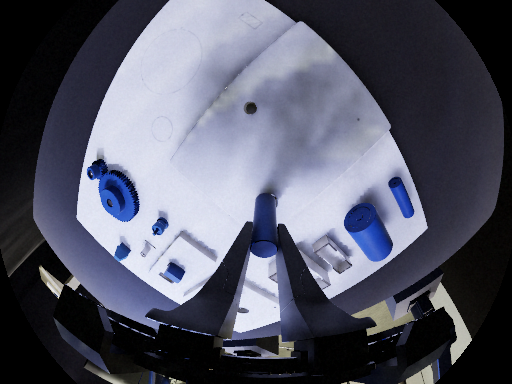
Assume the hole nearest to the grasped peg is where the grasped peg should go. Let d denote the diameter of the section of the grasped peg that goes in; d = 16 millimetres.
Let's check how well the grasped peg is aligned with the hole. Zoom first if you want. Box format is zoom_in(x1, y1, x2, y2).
zoom_in(200, 160, 300, 260)
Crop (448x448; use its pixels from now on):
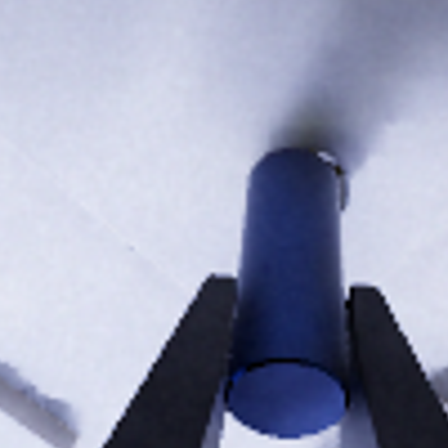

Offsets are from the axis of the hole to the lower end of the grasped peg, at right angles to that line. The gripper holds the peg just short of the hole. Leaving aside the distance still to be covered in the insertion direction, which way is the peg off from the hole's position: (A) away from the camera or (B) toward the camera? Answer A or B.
B

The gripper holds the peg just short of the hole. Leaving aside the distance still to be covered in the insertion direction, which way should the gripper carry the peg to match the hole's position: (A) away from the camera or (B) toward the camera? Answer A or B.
A

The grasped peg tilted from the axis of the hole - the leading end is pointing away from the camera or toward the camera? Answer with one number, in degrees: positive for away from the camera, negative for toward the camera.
-6

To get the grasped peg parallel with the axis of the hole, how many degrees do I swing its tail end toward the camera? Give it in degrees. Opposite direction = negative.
6

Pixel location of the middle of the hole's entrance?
(301, 192)

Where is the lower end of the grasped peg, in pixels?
(293, 185)

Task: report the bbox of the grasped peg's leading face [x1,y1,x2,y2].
[247, 146, 338, 221]

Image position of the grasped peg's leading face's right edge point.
(338, 186)

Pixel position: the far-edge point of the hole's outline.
(300, 232)

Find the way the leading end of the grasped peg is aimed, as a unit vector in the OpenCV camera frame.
[0.06, -0.52, 0.85]

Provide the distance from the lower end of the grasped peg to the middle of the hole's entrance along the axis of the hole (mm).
1.6 mm

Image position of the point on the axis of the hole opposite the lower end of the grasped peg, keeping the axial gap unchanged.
(301, 196)

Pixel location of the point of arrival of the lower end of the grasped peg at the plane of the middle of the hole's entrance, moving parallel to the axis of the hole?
(293, 181)

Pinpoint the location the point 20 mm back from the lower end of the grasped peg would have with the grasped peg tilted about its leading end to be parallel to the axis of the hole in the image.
(290, 246)

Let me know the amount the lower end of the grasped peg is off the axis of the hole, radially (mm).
2.7 mm
